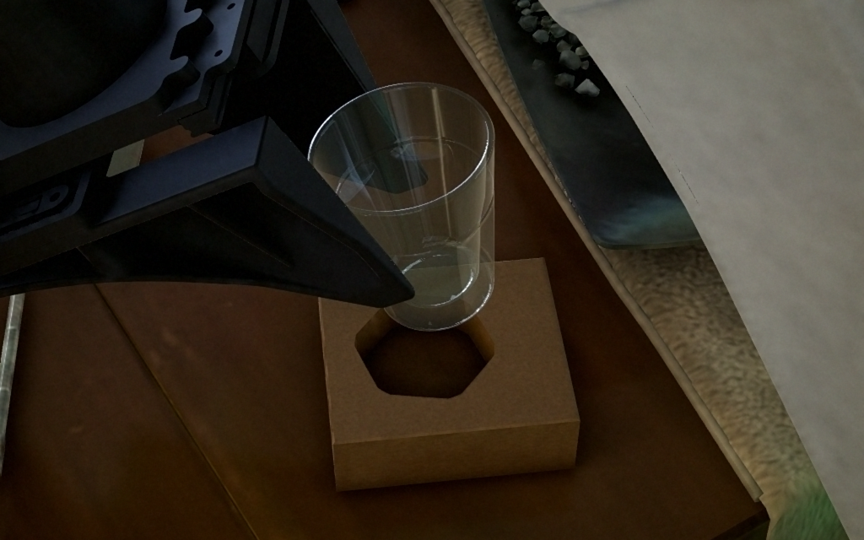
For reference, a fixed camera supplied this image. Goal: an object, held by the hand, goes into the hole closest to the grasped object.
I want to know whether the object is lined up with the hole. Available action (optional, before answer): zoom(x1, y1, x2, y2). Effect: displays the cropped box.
zoom(230, 70, 700, 540)
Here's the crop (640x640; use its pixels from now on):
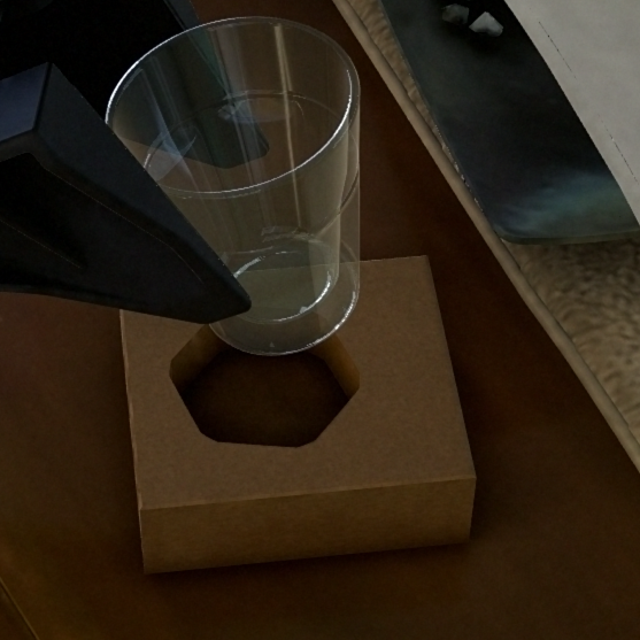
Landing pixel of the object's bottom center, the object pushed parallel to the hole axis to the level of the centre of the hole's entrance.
x=282, y=387
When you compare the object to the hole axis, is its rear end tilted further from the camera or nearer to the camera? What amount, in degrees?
1° further
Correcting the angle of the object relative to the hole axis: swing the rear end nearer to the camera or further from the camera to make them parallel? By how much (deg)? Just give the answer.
1° nearer
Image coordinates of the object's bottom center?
x=282, y=298
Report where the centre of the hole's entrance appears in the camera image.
x=264, y=374
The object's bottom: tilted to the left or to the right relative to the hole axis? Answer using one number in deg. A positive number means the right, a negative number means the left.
10
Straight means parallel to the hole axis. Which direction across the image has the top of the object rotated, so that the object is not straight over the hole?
Left
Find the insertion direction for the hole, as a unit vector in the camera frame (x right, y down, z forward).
[0.00, 0.65, 0.76]
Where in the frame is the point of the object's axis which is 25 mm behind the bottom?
x=263, y=224
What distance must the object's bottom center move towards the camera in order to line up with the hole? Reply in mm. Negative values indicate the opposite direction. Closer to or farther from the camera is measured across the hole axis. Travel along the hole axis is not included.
-3.8
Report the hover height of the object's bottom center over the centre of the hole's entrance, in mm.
32.8
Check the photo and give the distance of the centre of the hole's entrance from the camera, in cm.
53.8 cm
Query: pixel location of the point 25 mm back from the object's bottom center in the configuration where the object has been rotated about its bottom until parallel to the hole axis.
x=283, y=224
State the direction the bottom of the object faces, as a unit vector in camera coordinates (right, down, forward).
[0.18, 0.66, 0.73]
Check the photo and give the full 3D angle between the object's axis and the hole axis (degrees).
10
